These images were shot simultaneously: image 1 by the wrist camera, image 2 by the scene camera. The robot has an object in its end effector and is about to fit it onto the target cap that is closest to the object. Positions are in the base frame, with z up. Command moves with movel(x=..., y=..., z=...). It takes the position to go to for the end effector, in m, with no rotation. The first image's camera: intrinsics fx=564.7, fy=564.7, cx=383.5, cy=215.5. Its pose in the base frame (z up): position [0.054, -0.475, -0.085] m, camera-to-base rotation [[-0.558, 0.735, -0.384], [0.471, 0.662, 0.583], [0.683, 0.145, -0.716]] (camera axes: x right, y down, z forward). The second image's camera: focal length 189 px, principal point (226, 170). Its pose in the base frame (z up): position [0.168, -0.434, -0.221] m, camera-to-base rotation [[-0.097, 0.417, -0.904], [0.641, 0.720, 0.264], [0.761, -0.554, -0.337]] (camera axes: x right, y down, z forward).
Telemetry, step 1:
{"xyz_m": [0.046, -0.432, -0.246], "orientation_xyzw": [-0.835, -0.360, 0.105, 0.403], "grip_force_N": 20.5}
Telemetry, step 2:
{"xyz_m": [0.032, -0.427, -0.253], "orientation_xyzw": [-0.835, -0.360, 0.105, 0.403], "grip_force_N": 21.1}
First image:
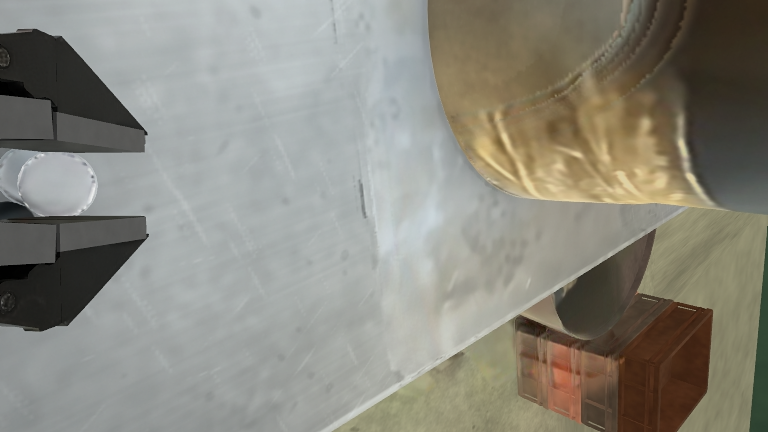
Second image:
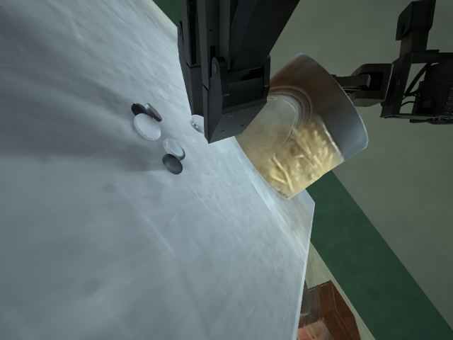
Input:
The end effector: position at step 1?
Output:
[0.046, -0.432, -0.246]
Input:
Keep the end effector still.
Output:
movel(x=0.032, y=-0.427, z=-0.253)
